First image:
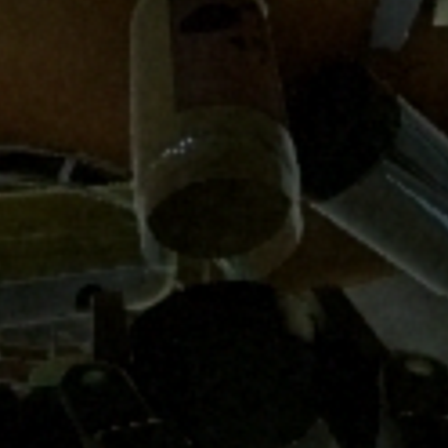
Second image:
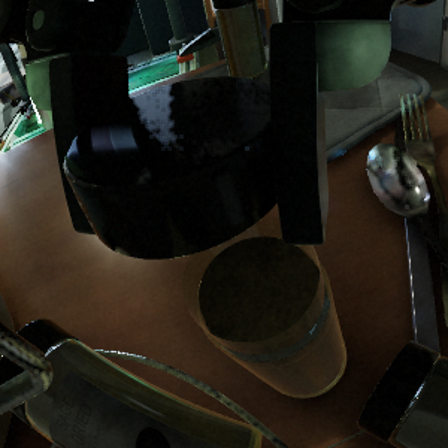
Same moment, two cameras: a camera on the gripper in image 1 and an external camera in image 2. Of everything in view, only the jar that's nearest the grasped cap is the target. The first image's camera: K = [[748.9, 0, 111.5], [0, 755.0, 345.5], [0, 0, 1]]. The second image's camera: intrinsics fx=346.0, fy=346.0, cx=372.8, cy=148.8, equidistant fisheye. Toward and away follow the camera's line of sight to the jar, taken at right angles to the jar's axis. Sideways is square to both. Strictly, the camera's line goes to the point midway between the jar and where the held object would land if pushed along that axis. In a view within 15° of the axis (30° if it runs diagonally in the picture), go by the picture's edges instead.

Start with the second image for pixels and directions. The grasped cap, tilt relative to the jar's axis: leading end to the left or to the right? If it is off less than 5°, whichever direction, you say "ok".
left
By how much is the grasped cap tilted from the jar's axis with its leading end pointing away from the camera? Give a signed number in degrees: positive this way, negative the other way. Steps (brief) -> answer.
If it were straight, the grasped cap would be seen about 51° from end-on
It's seen about 59° from end-on
Its tail end leans 59 - 51 = 8° further from the camera, so its leading end points nearer to the camera
Answer: -8
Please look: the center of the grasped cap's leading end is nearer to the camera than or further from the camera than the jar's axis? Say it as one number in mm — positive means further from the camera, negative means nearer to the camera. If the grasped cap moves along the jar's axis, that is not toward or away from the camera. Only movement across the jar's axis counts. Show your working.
The second image: leading end at [187, 178], jar at [256, 287]
The first image: leading end at [219, 355], jar at [217, 211]
Let g be the gap along the axis, d the offset away from the second image's camera, and s the offset to the right in the second image
s ≈ -1.9 mm
In the second image it looks 25.5 mm out along the axis: 0.51 g + 0.86 d + 0.02 s = 25.5
In the first image it looks 31.0 mm out along the axis: 0.72 g - 0.63 d - 0.29 s = 31.0
Solving: g = 44.9 mm, d = 3.0 mm
Answer: 3.0
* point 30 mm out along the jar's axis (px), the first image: [227, 305]
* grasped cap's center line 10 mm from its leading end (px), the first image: [225, 390]
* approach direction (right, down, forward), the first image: [0.00, -0.82, 0.57]
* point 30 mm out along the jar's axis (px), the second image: [222, 228]
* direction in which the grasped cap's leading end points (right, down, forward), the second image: [-0.01, 0.86, 0.52]
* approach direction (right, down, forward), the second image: [0.00, 0.75, 0.66]
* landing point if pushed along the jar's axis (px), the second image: [246, 283]
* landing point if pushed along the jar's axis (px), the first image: [205, 207]
